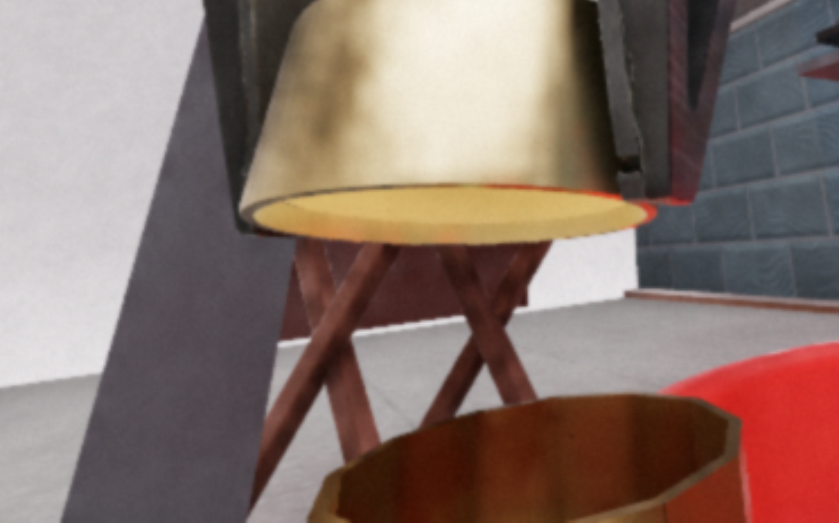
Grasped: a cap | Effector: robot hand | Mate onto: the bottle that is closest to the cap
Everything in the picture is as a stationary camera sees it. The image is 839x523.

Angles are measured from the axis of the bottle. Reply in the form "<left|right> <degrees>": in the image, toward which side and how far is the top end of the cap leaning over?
right 3
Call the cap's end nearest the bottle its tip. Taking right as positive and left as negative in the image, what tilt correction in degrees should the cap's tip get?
3°
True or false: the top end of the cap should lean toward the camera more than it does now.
True
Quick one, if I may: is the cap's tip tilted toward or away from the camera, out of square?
Toward
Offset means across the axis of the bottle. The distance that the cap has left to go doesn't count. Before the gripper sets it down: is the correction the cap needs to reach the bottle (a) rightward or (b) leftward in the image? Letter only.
a
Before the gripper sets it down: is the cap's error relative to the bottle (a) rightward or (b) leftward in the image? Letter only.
b
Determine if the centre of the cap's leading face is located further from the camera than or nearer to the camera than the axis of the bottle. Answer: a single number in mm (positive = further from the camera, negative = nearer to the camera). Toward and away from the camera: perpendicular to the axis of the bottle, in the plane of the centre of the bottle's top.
5
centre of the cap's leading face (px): (468, 223)
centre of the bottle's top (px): (543, 444)
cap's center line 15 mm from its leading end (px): (483, 106)
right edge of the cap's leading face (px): (654, 221)
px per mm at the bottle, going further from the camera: 3.0
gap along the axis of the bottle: 22 mm
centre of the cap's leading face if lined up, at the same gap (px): (545, 216)
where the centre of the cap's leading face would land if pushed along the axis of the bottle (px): (454, 444)
